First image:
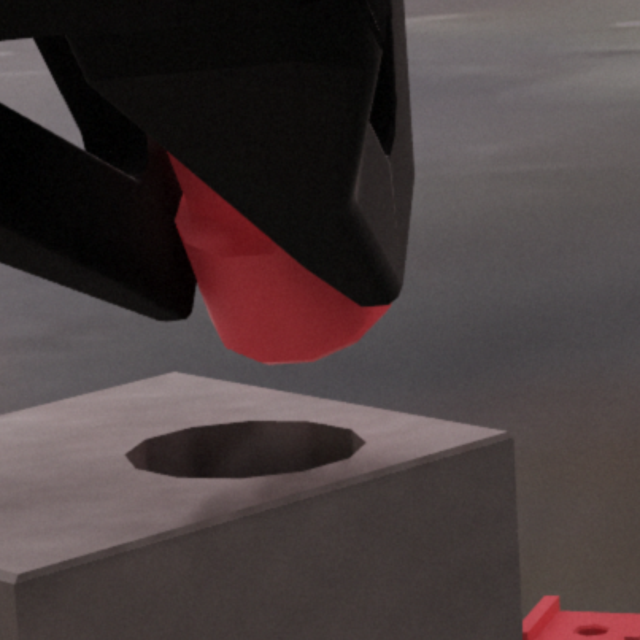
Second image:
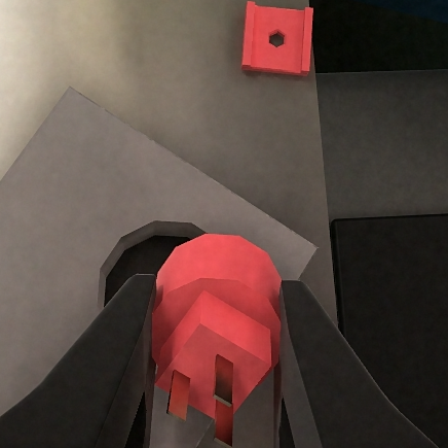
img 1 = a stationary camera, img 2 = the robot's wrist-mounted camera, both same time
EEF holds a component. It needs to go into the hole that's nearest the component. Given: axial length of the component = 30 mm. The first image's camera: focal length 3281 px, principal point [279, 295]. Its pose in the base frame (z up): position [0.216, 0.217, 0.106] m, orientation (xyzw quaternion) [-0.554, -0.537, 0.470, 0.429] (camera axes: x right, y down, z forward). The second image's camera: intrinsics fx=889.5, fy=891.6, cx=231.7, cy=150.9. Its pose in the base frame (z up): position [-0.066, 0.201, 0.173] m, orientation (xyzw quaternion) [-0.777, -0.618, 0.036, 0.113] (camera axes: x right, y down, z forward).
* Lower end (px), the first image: [307, 302]
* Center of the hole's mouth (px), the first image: [245, 448]
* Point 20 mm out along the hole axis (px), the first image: [231, 232]
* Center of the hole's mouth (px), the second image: [168, 291]
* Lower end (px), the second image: [219, 287]
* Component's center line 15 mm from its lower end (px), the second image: [214, 345]
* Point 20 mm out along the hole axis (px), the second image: [171, 280]
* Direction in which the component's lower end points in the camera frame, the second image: [0.02, -0.33, 0.95]
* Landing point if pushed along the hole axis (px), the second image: [213, 294]
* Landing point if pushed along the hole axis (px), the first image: [316, 450]
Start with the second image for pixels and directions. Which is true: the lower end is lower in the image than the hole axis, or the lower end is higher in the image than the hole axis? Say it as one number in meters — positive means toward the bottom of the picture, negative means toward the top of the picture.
0.000
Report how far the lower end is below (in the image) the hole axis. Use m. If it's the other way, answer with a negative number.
0.000
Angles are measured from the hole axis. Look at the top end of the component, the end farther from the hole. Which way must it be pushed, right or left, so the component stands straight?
Right
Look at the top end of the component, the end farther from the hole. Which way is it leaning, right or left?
Left
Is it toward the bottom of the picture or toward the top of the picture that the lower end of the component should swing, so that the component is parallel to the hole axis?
Down
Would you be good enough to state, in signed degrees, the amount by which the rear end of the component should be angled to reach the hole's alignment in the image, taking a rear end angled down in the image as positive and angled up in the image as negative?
-32°
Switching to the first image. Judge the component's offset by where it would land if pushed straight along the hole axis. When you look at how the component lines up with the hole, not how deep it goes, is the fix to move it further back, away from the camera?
Yes
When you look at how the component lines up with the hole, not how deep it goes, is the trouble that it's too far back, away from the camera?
No
